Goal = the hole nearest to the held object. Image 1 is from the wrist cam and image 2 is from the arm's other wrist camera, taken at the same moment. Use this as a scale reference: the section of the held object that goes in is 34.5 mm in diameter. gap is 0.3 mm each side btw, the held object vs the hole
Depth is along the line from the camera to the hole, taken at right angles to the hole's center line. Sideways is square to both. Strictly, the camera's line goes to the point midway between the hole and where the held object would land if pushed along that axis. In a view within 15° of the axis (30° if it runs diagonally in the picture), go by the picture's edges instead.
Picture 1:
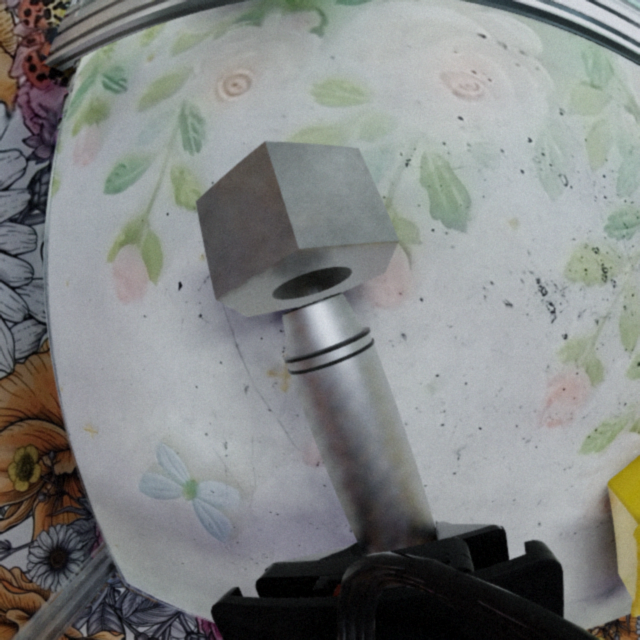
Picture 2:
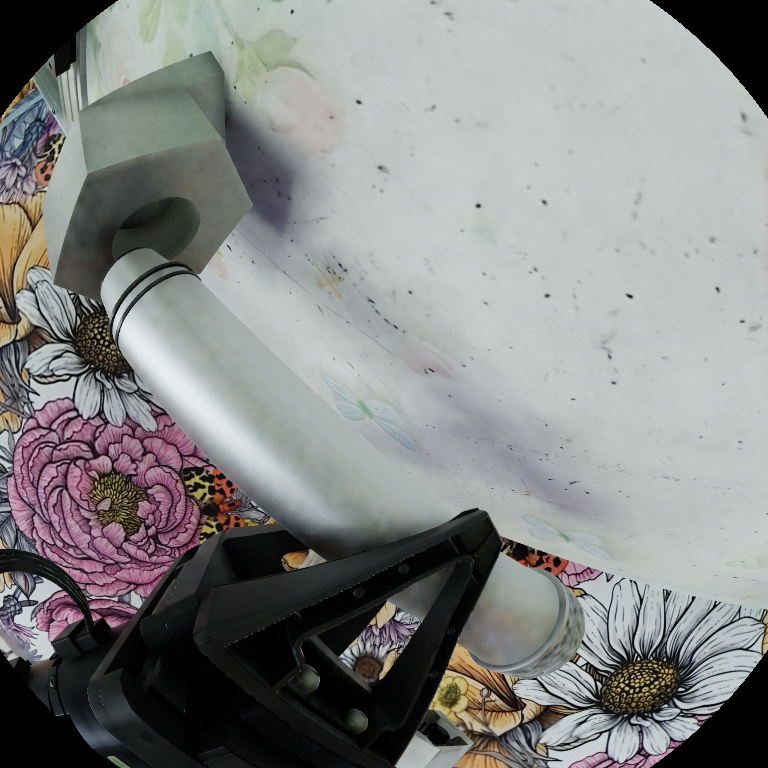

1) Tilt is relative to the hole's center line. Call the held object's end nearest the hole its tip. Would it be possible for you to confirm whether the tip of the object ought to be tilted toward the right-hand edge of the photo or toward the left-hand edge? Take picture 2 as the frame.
It ought to be tilted toward the right-hand edge.
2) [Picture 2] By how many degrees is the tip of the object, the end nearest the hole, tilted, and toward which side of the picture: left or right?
12° to the left
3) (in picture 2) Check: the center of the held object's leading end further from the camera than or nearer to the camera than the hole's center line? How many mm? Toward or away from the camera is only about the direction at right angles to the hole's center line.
0 mm
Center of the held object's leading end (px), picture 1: (311, 302)
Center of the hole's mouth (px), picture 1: (312, 284)
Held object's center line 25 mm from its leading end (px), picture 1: (334, 364)
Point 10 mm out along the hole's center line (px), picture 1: (319, 306)
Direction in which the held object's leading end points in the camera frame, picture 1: [-0.34, -0.94, -0.05]
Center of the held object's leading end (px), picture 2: (129, 276)
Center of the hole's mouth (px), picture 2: (157, 236)
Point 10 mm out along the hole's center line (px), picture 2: (165, 254)
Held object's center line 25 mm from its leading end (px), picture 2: (167, 324)
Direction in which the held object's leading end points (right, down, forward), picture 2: [-0.71, -0.69, -0.13]
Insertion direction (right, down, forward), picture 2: [-0.57, -0.82, -0.04]
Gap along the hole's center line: 11 mm
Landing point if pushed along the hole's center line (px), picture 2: (121, 255)
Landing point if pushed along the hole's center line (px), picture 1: (303, 276)
